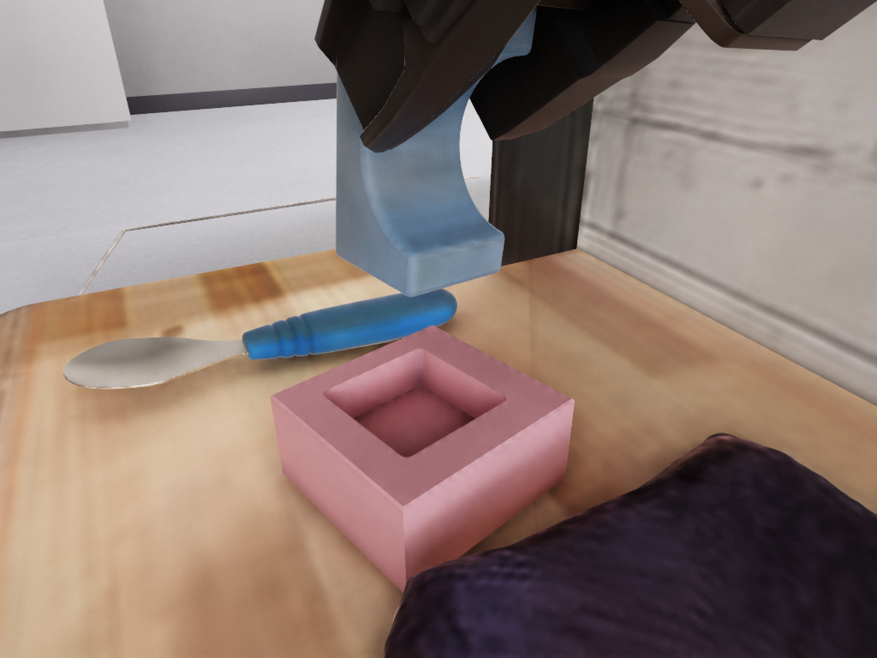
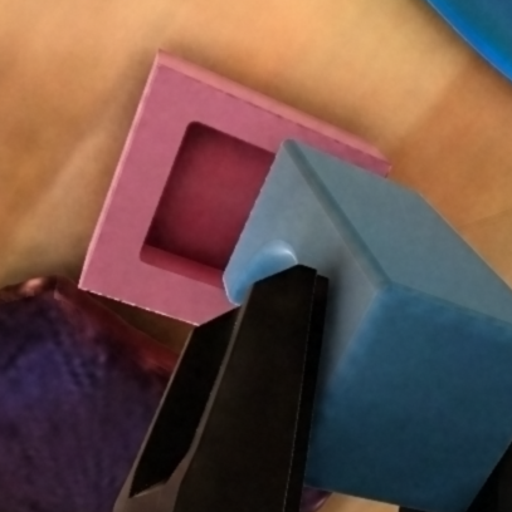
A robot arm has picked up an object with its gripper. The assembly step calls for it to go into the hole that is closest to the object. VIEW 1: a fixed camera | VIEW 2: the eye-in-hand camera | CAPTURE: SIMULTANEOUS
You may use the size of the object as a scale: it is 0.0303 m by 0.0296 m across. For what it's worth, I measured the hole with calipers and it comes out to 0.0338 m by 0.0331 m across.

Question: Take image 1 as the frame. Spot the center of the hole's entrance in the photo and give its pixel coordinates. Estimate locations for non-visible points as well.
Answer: (413, 395)

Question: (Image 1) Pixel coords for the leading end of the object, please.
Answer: (417, 265)

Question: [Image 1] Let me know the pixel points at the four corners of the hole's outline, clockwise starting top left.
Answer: (319, 393), (420, 347), (509, 398), (405, 459)

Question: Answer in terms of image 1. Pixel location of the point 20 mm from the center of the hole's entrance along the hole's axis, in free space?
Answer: (411, 325)

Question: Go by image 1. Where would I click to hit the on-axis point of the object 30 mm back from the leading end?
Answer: (426, 141)

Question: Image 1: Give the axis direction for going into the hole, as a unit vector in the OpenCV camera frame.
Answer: [0.01, 0.87, 0.49]

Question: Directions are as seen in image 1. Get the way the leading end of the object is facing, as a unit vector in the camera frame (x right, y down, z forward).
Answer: [-0.08, 0.88, 0.46]

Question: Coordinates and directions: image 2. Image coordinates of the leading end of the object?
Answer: (321, 234)

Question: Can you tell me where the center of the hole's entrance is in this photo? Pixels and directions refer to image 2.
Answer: (234, 218)

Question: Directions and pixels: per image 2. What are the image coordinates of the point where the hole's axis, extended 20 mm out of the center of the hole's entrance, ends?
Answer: (242, 249)

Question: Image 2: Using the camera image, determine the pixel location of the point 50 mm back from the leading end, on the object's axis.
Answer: (403, 374)

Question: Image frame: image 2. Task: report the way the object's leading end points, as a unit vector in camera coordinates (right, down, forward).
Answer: [-0.27, -0.49, 0.83]

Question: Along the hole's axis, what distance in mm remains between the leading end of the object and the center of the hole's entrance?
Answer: 28.6 mm

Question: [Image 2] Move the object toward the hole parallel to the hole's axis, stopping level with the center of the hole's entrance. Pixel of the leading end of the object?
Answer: (298, 193)

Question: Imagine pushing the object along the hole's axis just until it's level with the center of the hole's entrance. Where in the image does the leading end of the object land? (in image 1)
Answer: (419, 362)

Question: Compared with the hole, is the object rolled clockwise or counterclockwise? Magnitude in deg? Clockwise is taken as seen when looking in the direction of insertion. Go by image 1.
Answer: Clockwise, 1°

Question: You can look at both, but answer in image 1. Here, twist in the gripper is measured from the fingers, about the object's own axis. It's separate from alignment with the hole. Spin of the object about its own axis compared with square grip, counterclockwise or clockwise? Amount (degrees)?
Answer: 0°

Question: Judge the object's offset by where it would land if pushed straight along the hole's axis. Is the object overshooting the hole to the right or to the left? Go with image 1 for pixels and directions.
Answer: right

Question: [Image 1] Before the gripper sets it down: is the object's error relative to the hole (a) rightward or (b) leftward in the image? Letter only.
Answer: a

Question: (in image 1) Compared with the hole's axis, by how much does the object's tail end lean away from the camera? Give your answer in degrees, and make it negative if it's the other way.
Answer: 1

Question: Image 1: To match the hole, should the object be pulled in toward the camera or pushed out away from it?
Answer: Pulled in

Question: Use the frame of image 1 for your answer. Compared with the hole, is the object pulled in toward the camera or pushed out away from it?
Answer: Pushed out

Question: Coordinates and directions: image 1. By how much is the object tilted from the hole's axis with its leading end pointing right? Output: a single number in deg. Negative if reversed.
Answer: -5

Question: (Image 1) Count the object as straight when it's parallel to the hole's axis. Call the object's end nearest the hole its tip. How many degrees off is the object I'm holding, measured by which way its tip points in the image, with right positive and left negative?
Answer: -5°
